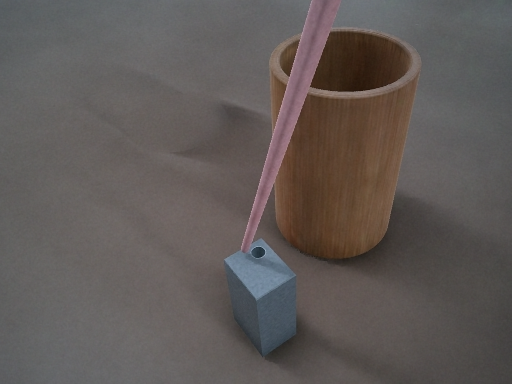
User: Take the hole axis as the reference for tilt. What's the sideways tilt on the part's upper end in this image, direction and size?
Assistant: Right, 14°

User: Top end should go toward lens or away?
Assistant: away

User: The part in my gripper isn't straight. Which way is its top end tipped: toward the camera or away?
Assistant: Toward the camera.

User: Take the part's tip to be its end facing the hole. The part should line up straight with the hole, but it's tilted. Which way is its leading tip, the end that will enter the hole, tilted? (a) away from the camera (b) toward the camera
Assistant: a

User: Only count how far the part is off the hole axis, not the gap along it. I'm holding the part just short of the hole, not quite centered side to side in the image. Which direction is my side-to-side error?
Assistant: Leftward.

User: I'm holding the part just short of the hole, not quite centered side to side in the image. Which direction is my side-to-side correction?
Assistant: Rightward.

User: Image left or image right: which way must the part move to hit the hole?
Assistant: Image right
